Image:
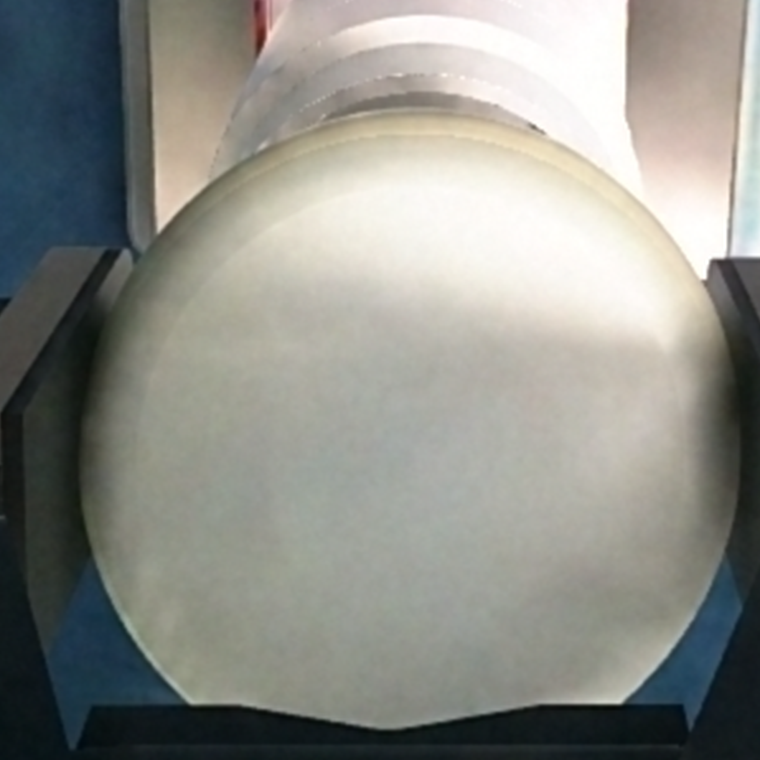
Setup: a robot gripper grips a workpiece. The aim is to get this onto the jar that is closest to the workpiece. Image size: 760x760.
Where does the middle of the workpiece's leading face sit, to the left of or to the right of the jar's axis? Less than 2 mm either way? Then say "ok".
ok
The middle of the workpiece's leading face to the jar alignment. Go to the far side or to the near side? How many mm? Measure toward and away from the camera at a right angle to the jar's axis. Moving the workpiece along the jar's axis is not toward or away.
Near side, 0.3 mm
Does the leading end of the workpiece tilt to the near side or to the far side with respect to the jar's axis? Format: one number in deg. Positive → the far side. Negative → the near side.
18
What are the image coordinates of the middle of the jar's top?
(423, 270)
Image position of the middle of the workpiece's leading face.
(416, 416)
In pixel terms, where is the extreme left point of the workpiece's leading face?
(103, 402)
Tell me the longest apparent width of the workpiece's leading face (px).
628 px
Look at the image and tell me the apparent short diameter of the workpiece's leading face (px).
612 px
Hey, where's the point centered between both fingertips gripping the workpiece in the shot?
(420, 362)
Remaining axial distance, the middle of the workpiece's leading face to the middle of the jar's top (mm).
27.8 mm
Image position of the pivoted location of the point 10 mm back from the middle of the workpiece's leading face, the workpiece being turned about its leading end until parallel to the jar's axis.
(412, 482)
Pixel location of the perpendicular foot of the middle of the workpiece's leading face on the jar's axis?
(414, 413)
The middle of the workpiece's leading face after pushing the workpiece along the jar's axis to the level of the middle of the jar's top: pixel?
(425, 272)
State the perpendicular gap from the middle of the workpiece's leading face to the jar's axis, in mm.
0.4 mm
